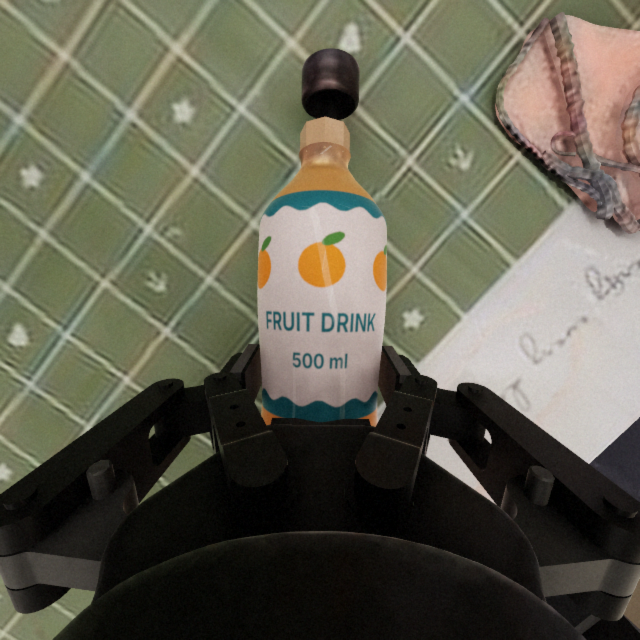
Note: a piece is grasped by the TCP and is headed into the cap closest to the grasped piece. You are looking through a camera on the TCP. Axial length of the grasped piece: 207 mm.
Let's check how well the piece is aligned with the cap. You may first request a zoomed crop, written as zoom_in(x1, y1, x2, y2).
zoom_in(150, 0, 470, 320)
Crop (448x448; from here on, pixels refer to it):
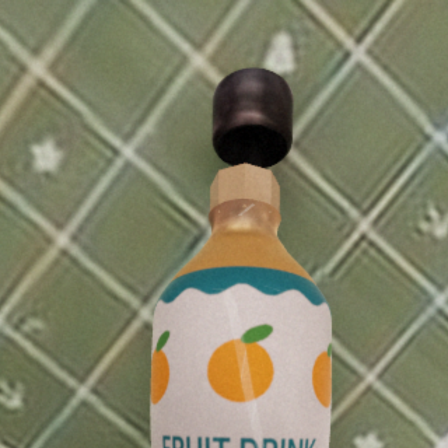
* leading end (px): (245, 186)
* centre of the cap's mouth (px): (252, 148)
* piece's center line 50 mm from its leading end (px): (241, 327)
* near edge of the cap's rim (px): (253, 125)
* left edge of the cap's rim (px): (217, 148)
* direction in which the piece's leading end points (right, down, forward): [0.02, -1.00, -0.04]
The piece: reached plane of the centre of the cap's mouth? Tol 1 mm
no
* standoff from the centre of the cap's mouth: 17.2 mm
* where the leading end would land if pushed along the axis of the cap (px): (246, 133)
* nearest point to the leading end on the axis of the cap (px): (251, 198)
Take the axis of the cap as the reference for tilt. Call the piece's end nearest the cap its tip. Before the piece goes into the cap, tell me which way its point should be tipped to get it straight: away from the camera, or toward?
Toward
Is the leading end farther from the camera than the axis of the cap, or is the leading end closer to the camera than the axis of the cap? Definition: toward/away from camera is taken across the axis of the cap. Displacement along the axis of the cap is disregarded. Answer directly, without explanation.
closer
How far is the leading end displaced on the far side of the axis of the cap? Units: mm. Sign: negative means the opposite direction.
-8.7
